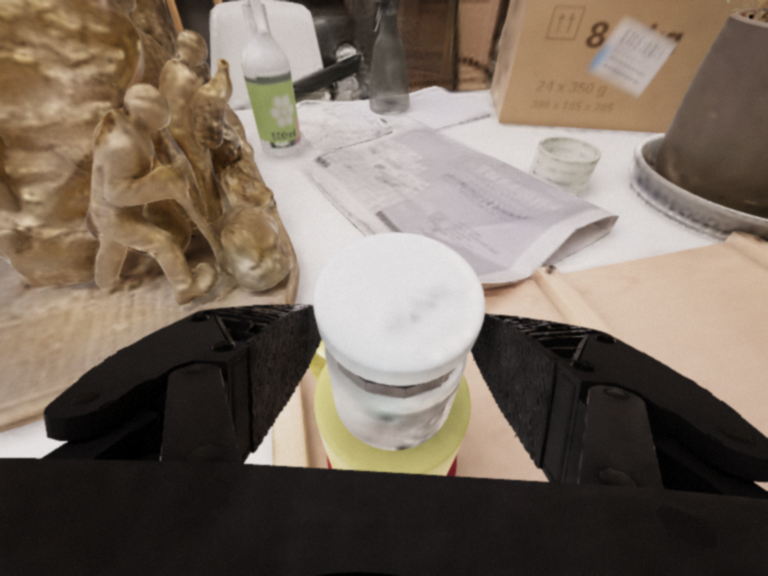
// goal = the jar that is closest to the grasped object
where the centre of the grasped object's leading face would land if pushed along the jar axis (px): (396, 323)
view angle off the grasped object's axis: 34 degrees
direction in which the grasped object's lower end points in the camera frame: [-0.02, 0.61, 0.79]
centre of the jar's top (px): (397, 325)
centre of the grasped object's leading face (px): (397, 307)
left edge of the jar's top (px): (329, 320)

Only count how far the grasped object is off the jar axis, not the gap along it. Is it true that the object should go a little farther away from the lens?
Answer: No

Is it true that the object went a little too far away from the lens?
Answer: Yes
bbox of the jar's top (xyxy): [328, 278, 464, 388]
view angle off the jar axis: 37 degrees
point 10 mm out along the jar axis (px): (398, 308)

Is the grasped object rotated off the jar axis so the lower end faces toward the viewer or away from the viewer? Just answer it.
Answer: away
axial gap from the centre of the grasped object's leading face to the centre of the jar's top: 9.7 mm
